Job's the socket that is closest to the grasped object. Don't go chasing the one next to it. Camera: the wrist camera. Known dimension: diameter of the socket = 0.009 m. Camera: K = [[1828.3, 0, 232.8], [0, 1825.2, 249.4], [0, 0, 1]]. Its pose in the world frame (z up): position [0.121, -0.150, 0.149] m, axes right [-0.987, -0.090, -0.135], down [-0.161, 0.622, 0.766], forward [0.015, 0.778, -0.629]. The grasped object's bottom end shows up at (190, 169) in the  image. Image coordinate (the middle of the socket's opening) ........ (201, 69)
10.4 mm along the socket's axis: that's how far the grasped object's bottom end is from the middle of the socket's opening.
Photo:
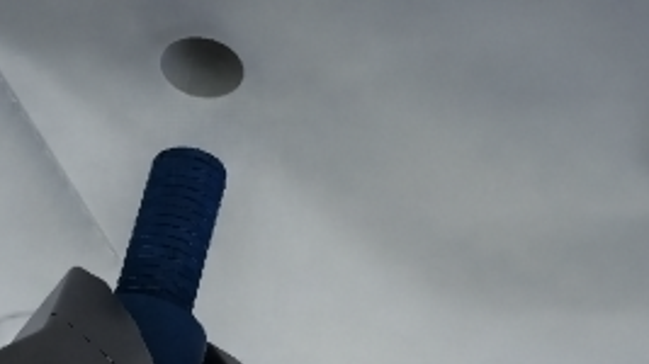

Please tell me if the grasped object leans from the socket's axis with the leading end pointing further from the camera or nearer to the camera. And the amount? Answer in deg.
nearer, 6 degrees
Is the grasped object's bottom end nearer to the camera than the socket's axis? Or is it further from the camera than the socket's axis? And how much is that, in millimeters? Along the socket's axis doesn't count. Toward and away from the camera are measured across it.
further, 4.7 mm
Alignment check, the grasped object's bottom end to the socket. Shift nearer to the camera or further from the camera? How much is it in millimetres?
nearer, 4.7 mm
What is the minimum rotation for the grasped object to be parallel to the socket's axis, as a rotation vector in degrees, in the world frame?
[5, -4, 0]
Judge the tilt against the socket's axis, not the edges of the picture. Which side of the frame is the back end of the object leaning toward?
Left
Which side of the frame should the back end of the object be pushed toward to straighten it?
Right
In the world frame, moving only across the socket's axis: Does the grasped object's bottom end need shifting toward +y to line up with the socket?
no
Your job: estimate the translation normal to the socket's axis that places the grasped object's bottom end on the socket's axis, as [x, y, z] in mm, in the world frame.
[0.7, -4.7, 0.0]
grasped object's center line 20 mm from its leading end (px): (146, 325)
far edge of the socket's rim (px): (195, 97)
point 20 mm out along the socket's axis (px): (172, 207)
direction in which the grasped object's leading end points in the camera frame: [0.20, -0.81, 0.55]
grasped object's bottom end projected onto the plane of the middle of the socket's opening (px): (204, 99)
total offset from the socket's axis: 4.8 mm
